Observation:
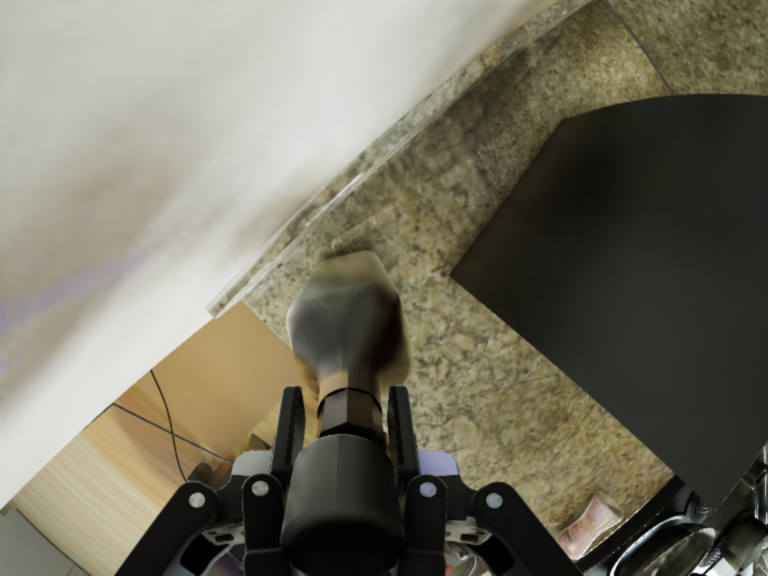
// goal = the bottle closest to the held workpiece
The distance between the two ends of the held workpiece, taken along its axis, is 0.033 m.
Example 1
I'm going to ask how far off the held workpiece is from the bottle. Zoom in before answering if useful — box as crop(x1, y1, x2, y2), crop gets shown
crop(210, 316, 470, 576)
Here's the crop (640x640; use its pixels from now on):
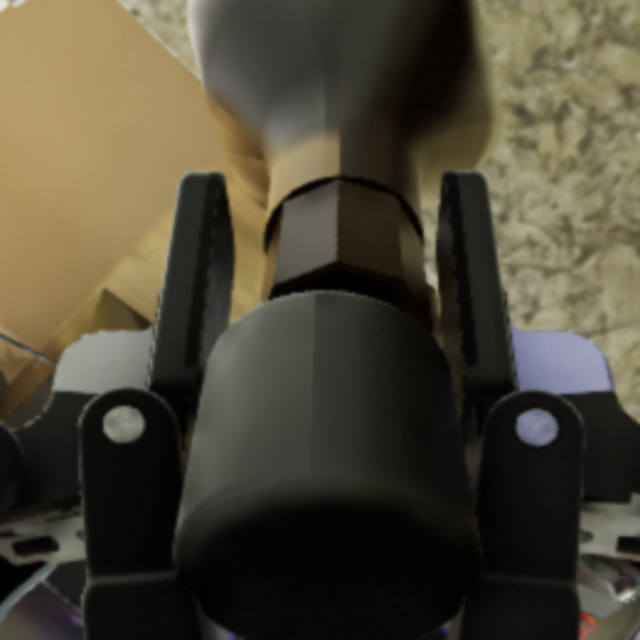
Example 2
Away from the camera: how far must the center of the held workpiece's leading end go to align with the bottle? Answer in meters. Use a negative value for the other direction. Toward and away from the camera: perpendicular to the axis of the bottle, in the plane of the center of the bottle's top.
0.0040
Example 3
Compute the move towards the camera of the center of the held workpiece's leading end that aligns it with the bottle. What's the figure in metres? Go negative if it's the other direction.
-0.0040
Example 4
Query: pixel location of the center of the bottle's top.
(343, 334)
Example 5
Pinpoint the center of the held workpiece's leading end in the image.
(328, 383)
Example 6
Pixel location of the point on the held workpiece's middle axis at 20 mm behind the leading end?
(327, 494)
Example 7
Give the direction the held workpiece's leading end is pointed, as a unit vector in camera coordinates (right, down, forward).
[-0.08, -0.21, 0.98]
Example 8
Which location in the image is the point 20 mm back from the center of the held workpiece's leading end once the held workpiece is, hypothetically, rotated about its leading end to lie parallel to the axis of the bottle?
(326, 493)
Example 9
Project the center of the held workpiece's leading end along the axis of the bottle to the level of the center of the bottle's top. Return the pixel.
(330, 311)
